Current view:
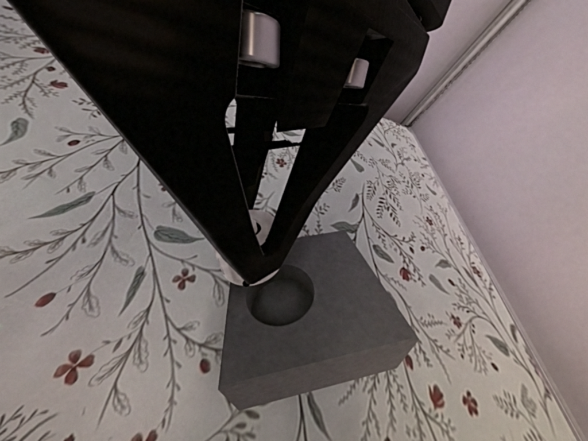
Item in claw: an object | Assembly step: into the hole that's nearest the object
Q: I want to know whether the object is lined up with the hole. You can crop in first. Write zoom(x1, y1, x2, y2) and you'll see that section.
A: zoom(190, 180, 390, 380)
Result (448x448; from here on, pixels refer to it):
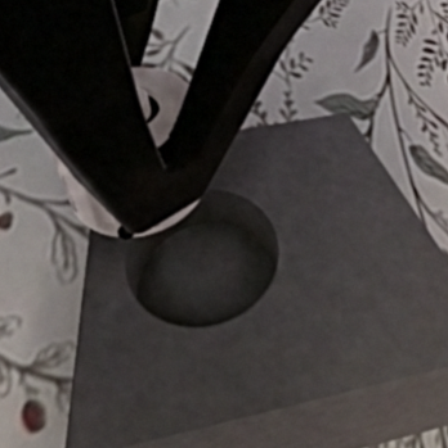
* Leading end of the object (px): (140, 176)
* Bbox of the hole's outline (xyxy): [125, 189, 278, 327]
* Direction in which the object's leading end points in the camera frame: [0.03, 0.78, 0.62]
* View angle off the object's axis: 42 degrees
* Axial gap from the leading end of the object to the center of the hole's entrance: 6.1 mm
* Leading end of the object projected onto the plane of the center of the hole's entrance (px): (145, 196)
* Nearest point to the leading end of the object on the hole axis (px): (199, 228)
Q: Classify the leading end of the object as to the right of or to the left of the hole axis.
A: Left
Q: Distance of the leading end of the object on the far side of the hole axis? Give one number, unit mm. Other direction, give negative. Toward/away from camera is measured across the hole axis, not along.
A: 16.2
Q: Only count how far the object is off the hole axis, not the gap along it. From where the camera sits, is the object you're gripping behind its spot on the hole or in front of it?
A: Behind
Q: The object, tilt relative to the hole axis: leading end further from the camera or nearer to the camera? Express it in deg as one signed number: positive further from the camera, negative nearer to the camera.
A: 3
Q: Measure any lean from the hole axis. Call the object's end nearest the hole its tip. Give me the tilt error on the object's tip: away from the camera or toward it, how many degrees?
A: Away from the camera, 3°
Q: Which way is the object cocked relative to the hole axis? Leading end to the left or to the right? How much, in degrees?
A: 0 degrees
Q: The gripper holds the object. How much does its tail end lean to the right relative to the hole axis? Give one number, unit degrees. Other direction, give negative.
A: 0
